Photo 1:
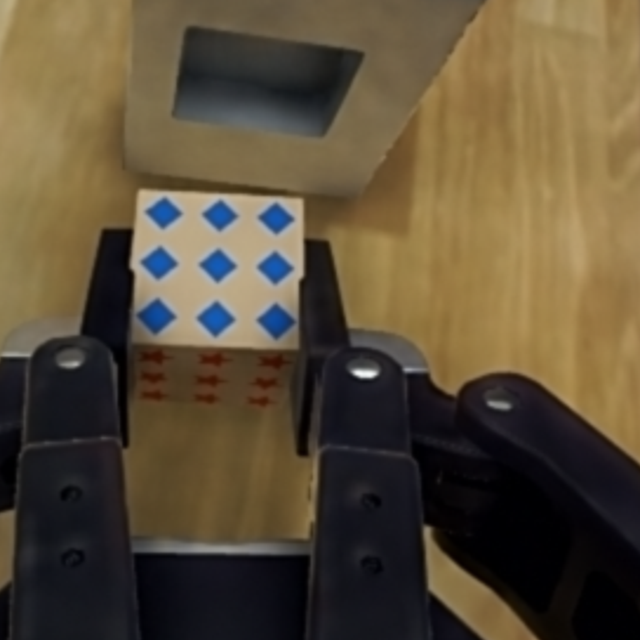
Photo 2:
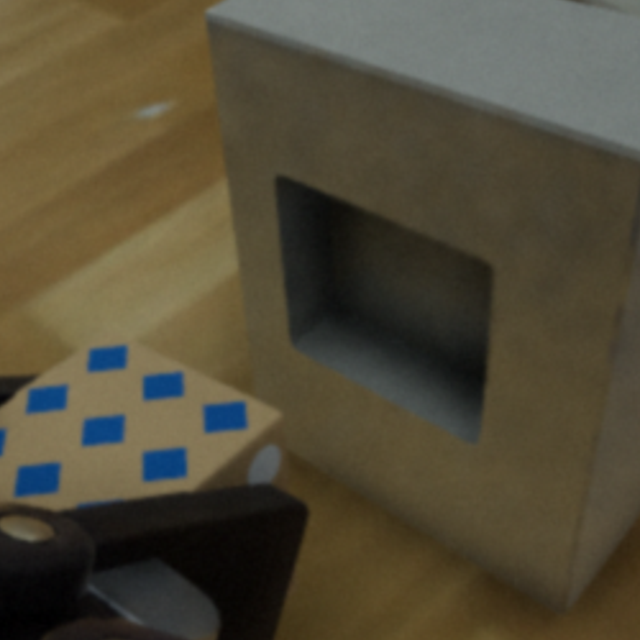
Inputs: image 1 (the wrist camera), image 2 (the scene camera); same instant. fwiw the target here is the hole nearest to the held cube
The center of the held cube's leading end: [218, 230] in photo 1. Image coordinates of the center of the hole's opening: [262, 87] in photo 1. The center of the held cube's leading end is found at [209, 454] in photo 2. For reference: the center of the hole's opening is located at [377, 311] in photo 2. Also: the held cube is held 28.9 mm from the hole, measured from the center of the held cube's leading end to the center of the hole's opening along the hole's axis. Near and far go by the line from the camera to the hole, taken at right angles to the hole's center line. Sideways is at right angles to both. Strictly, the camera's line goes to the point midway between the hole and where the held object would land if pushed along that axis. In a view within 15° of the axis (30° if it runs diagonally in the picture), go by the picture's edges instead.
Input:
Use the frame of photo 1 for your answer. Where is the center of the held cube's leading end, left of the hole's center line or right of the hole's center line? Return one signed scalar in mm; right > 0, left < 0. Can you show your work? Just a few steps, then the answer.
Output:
Leading end at [218, 230], hole at [262, 87]
Gap along the axis ≈ 28.9 mm
Pushed straight in, it lands at [228, 101]
Its miss has a component of 33.0 px left
Scale that way ≈ 4.91 px/mm
Offset = 33.0 / 4.91 = 6.7 mm
Final answer: -6.7

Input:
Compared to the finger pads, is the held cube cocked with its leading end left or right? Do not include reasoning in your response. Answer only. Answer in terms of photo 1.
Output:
right

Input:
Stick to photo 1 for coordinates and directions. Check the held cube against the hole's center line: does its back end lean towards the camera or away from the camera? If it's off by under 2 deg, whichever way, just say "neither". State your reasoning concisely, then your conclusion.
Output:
Leading end at [218, 230]
30 mm back along its center line: [208, 376]
If it were straight, that would be at [208, 381]
The difference has a component of 4.4 px towards the camera
At about 1.35 px/mm, that's 4.4 / 1.35 = 3.3 mm
Its back end leans asin(3.3 / 30) = 6° that way, so its leading end points away from the camera
Final answer: towards

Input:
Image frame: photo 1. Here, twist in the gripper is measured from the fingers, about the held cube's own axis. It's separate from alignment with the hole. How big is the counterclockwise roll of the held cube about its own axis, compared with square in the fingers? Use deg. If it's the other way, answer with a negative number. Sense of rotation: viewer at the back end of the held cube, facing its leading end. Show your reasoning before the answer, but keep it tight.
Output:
Across its leading end, its midline runs from [141, 224] to [295, 236]
Square in the fingers, that would run from [141, 225] to [295, 235]
So it's rolled about 1° clockwise
Final answer: -1

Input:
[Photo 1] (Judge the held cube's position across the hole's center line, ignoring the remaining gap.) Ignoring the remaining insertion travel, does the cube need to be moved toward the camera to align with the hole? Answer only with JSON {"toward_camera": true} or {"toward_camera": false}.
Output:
{"toward_camera": true}

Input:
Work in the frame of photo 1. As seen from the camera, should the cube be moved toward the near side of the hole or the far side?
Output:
near

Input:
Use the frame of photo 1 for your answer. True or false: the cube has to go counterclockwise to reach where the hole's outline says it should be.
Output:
False.

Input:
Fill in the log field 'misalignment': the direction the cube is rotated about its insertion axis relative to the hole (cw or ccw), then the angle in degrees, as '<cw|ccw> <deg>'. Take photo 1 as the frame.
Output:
ccw 5

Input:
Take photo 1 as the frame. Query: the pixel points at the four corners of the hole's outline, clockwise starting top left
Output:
[185, 24], [367, 51], [324, 139], [171, 119]

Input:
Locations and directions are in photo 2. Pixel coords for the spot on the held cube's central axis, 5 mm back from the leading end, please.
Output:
[182, 475]

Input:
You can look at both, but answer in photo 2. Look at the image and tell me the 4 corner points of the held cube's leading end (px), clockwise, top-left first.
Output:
[115, 323], [288, 410], [304, 587], [148, 488]

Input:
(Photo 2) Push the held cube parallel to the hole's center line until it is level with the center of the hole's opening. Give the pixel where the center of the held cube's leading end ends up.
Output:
[344, 330]

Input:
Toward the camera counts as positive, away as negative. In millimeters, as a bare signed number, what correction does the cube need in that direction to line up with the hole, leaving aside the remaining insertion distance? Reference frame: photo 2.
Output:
9.0

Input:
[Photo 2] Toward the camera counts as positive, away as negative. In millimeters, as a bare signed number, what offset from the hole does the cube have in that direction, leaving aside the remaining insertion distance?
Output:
-9.0
